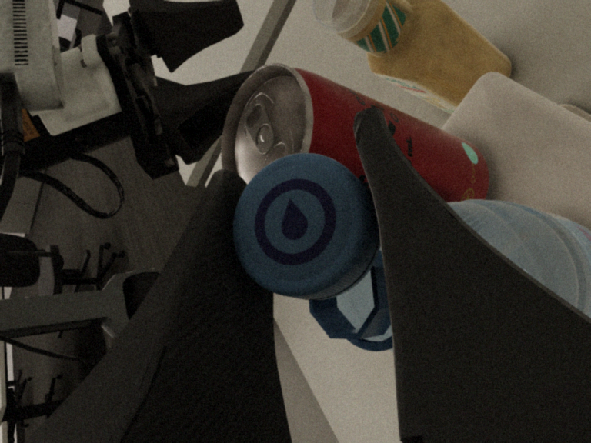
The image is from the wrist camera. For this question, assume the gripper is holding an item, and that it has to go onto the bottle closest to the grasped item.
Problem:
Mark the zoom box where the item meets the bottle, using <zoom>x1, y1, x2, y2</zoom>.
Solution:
<zoom>140, 90, 470, 420</zoom>
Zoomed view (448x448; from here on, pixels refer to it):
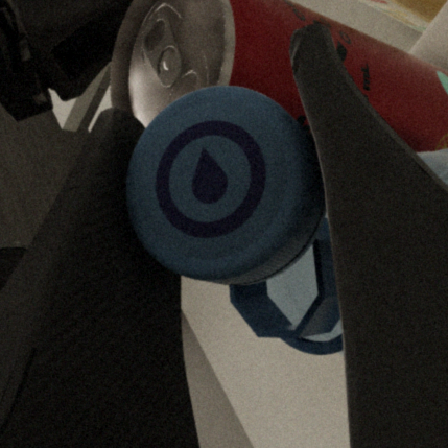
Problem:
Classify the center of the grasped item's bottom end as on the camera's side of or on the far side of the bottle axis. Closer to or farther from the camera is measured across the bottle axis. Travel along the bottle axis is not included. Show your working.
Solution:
Leading end at [238, 193], bottle at [270, 273]
Gap along the axis ≈ 12.0 mm
Pushed straight on, it lands at [284, 196]
Its miss has a component of 13.7 px towards the camera
Scale that way ≈ 4.01 px/mm
Offset = 13.7 / 4.01 = 3.4 mm
Answer: camera's side
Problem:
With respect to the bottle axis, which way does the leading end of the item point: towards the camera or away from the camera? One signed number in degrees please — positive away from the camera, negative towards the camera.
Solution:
25
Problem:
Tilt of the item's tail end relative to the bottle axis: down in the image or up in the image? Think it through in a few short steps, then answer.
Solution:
Leading end at [238, 193]
10 mm back along its center line: [216, 182]
If it were straight, that would be at [194, 189]
The difference has a component of 6.3 px up in the image
At about 6.26 px/mm, that's 6.3 / 6.26 = 1.0 mm
Its tail end leans asin(1.0 / 10) = 6° that way, so its leading end points down in the image
Answer: up
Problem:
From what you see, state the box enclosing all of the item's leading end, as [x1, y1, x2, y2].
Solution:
[158, 106, 328, 284]
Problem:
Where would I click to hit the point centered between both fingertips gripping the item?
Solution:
[226, 118]
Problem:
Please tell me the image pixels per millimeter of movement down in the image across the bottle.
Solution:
5.3
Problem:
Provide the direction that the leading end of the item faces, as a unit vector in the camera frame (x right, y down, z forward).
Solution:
[0.39, 0.20, 0.90]
